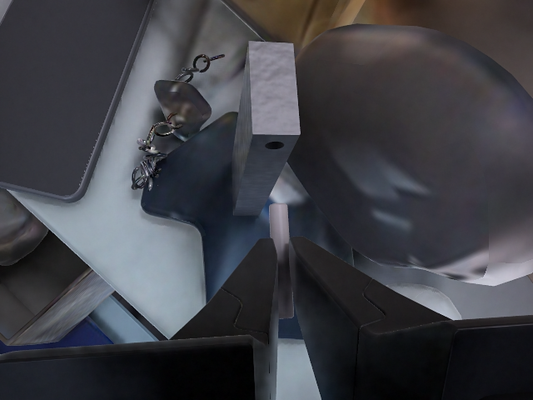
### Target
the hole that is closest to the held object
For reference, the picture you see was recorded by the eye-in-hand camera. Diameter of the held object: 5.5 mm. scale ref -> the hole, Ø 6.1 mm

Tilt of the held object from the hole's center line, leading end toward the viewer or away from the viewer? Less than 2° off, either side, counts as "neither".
toward

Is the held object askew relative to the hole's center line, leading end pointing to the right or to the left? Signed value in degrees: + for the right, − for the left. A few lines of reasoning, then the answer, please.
Leading end at (278, 204)
30 mm back along its center line: (283, 307)
If it were straight, that would be at (284, 307)
The difference has a component of 0.4 px to the left
At about 3.54 px/mm, that's 0.4 / 3.54 = 0.1 mm
Its tail end leans asin(0.1 / 30) = 0° that way
Final answer: 0

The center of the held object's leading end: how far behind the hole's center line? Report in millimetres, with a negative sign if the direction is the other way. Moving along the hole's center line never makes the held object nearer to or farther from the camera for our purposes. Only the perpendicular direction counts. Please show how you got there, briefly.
Leading end at (278, 204), hole at (274, 145)
Gap along the axis ≈ 19.9 mm
Pushed straight in, it lands at (274, 143)
Its miss has a component of 2.1 px toward the viewer
Scale that way ≈ 1.29 px/mm
Offset = 2.1 / 1.29 = 1.6 mm
Final answer: -1.6
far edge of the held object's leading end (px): (278, 206)
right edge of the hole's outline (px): (284, 144)
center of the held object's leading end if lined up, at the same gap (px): (278, 205)
